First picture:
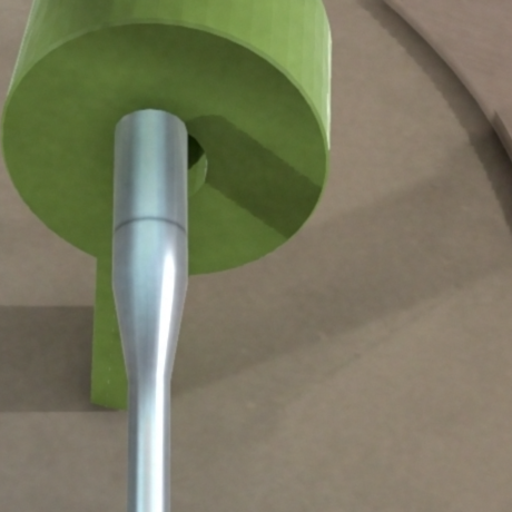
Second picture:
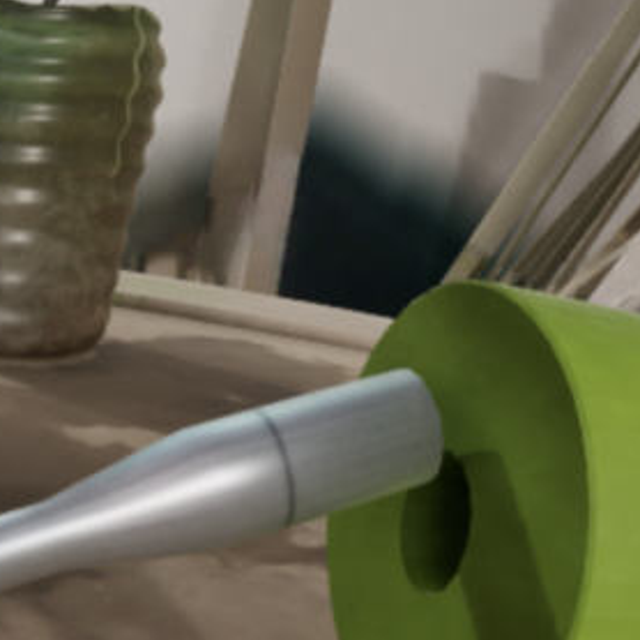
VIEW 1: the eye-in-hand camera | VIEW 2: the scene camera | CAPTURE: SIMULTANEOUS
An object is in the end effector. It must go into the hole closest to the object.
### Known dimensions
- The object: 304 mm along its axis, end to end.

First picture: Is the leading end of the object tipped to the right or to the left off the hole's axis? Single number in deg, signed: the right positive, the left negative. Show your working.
Leading end at [151, 131]
50 mm back along its center line: [148, 395]
If it were straight, that would be at [117, 344]
The difference has a component of 38.6 px to the right
At about 6.15 px/mm, that's 38.6 / 6.15 = 6.3 mm
Its rear end leans asin(6.3 / 50) = 7° that way, so its leading end points to the left
Answer: -7

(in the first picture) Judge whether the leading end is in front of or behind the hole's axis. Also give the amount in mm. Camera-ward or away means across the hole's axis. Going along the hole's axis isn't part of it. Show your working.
The first picture: leading end at [151, 131], hole at [164, 164]
The second picture: leading end at [414, 425], hole at [433, 522]
Let g be the gap along the axis, d the offset away from the first picture's camera, and s the offset to the right in the first picture
s ≈ -3.4 mm
In the first picture it looks -5.5 mm out along the axis: 0.67 g + 0.74 d + 0.01 s = -5.5
In the second picture it looks -12.2 mm across the axis (down is positive): 0.89 d + 0.45 s = -12.2
Solving: g = 5.1 mm, d = -12.0 mm
Answer: 12.0 mm in front

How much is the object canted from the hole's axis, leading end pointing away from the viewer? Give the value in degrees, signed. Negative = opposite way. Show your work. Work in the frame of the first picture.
If it were straight, the object would be seen about 41° from end-on
It's seen about 60° from end-on
Its rear end leans 60 - 41 = 19° away from the viewer, so its leading end points toward the viewer
Answer: -19
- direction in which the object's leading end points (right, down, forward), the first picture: [0.00, -0.97, 0.24]
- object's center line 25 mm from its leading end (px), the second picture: [237, 483]
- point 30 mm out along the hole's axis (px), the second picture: [219, 511]
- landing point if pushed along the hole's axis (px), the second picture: [447, 428]
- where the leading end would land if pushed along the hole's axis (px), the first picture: [153, 113]
